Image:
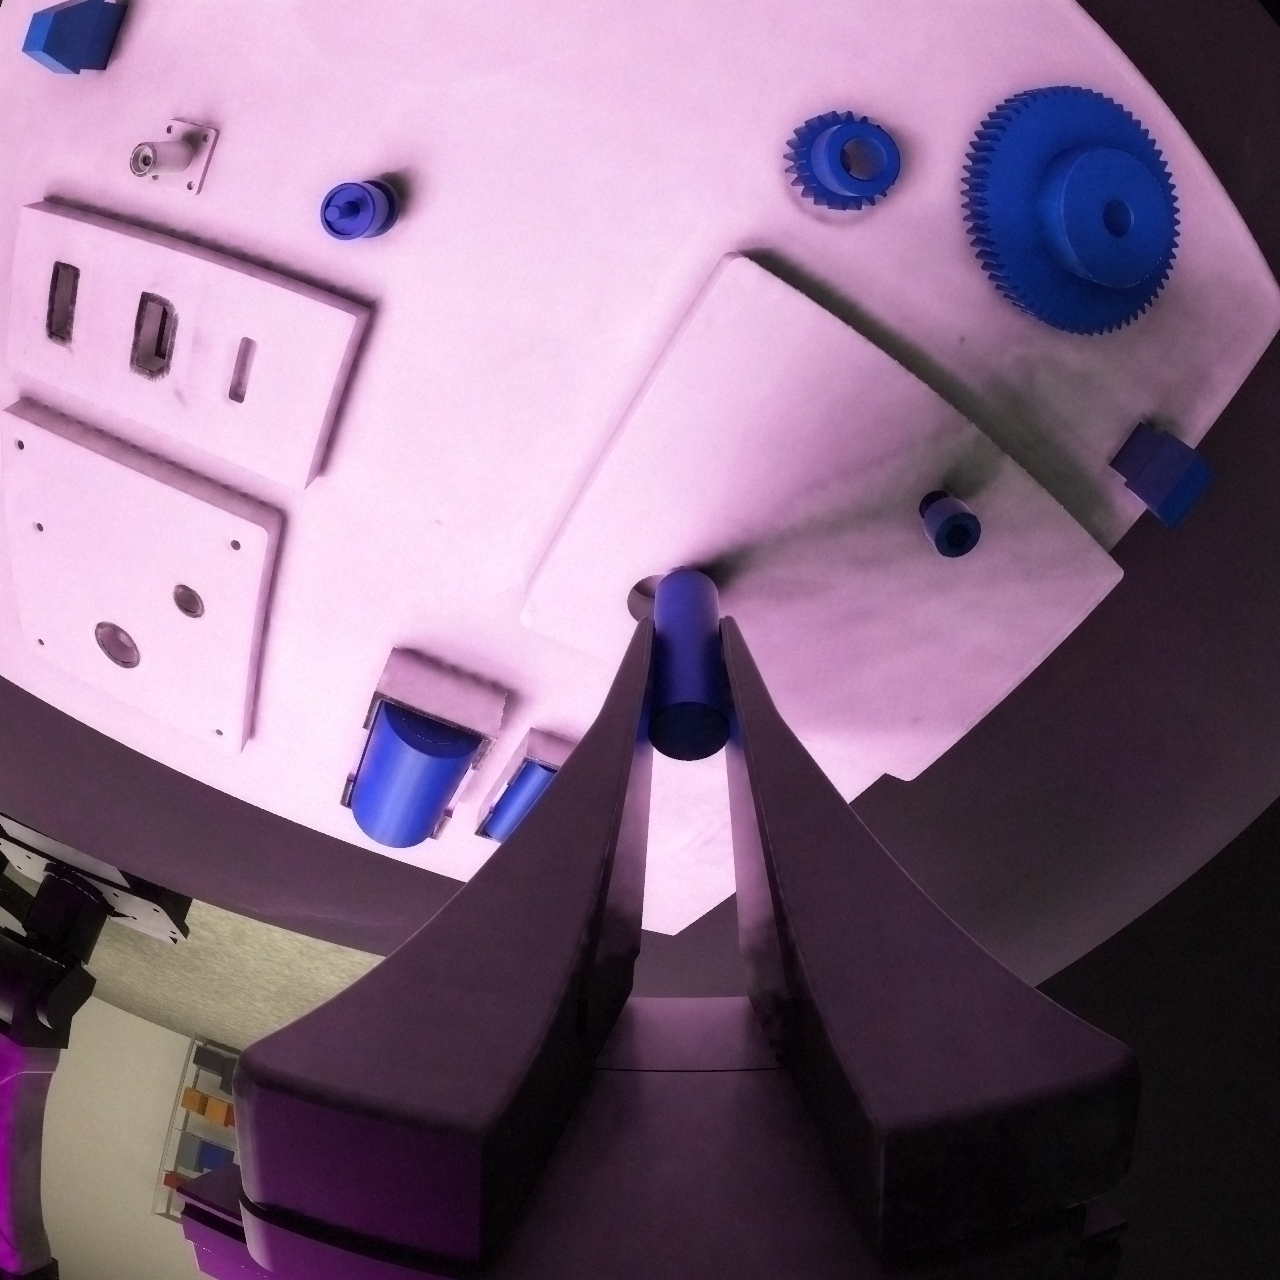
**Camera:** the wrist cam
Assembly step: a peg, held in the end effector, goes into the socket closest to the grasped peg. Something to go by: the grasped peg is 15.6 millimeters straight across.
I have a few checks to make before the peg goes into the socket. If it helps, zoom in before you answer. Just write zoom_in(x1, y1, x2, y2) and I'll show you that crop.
zoom_in(530, 470, 830, 770)
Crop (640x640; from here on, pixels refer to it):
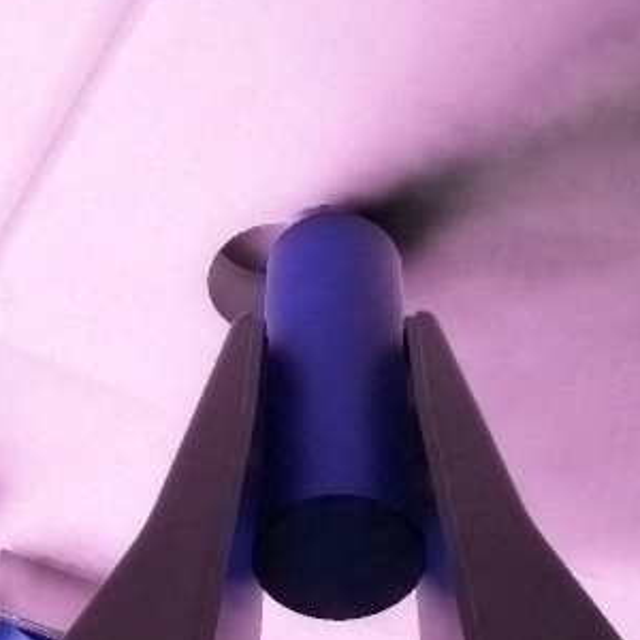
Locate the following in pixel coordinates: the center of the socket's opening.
(279, 282)
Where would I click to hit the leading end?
(334, 268)
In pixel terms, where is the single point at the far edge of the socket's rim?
(284, 338)
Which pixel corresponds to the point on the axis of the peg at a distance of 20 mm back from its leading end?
(336, 369)
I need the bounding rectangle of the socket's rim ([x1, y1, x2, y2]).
[208, 223, 349, 338]
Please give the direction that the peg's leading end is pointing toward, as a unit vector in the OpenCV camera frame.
[0.05, -0.59, 0.81]
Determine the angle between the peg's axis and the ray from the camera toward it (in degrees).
32
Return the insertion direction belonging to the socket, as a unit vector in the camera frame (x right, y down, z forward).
[-0.01, -0.63, 0.78]
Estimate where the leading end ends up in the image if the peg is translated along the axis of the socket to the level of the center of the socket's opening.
(332, 255)
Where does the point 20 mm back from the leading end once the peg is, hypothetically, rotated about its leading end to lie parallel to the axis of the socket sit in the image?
(347, 377)
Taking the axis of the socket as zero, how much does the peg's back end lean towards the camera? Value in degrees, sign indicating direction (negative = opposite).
3
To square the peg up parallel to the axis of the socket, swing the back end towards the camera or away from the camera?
Away
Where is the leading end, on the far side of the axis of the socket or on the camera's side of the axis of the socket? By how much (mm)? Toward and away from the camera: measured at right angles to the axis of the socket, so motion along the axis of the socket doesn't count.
3.3 mm to the camera's side
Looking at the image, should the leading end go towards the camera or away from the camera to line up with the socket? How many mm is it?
3.3 mm away
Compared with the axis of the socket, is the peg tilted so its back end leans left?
Yes
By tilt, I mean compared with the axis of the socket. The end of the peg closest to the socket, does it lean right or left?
It leans right.
